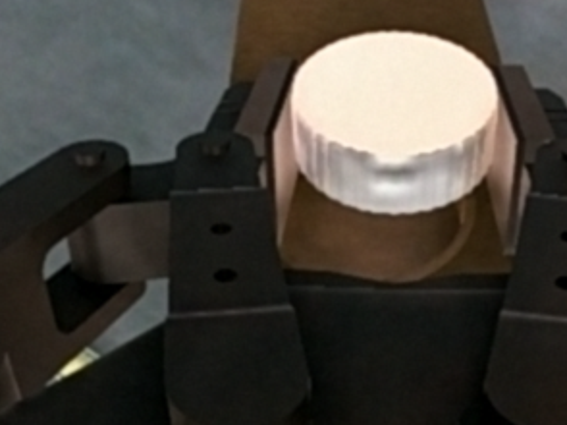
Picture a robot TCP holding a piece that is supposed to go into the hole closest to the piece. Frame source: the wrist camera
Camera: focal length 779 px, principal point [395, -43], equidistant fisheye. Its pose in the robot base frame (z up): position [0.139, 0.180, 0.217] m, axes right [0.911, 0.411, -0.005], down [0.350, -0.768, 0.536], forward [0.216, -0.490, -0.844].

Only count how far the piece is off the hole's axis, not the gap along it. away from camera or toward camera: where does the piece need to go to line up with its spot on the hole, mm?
toward camera, 4.7 mm
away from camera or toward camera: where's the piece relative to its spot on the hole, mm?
away from camera, 4.7 mm
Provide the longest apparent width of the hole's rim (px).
196
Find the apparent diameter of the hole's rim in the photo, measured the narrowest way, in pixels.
149
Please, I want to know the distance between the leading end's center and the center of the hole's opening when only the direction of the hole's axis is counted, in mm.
11.9
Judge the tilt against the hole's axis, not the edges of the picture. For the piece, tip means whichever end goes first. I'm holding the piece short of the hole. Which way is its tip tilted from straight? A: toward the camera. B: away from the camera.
A
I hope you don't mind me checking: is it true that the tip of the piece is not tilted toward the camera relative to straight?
No
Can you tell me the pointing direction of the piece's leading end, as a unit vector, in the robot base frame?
[0.39, -0.92, 0.09]
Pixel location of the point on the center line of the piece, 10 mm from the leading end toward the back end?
[394, 103]
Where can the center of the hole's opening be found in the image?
[366, 199]
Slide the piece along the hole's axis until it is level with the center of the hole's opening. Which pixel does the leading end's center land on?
[392, 182]
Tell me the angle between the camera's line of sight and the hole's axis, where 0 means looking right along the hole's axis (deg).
40
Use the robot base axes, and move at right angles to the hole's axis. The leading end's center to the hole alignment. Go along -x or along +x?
-x
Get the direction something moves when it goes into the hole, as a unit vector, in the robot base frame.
[0.40, -0.92, 0.00]
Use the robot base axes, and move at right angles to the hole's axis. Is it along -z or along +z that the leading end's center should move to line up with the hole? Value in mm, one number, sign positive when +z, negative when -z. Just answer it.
4.7
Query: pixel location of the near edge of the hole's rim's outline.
[365, 280]
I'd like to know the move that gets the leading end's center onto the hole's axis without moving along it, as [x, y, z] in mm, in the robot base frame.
[-4.8, -2.1, 4.7]
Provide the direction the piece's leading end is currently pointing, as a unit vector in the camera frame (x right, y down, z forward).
[-0.02, 0.89, 0.46]
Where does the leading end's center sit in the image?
[393, 143]
